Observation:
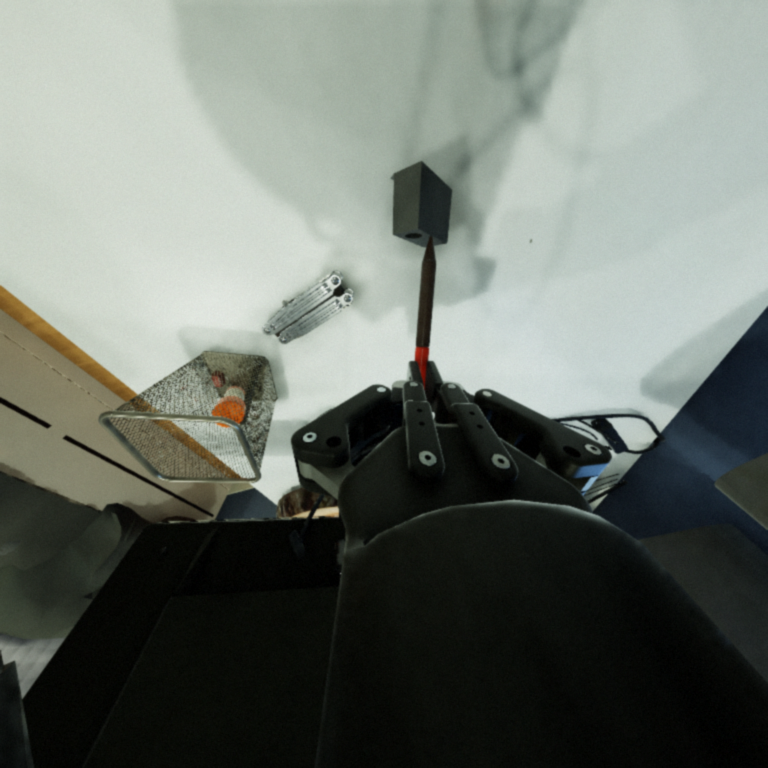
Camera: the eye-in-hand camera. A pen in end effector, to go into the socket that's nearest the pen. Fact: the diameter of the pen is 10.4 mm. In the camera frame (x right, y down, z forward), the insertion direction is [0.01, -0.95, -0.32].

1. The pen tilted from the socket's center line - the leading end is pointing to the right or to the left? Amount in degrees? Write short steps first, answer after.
Leading end at [431, 236]
50 mm back along its center line: [425, 312]
If it were straight, that would be at [425, 313]
The difference has a component of 1.0 px to the left
At about 1.37 px/mm, that's 1.0 / 1.37 = 0.7 mm
Its tail end leans asin(0.7 / 50) = 1° that way, so its leading end points to the right
Answer: right, 1°

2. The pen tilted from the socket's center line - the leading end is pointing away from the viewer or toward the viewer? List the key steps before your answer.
If it were straight, the pen would be seen about 75° from end-on
It's seen about 67° from end-on
Its tail end leans 75 - 67 = 8° toward the viewer, so its leading end points away from the viewer
Answer: away

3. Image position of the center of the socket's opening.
[413, 235]

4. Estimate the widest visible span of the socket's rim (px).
17 px

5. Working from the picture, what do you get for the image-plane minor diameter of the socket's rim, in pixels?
5 px

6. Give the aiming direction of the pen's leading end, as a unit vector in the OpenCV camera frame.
[0.05, -0.98, -0.18]

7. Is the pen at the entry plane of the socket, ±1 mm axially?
yes

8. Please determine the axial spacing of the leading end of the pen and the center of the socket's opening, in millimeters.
0.8 mm

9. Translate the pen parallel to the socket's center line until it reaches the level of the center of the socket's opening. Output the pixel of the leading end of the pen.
[431, 235]
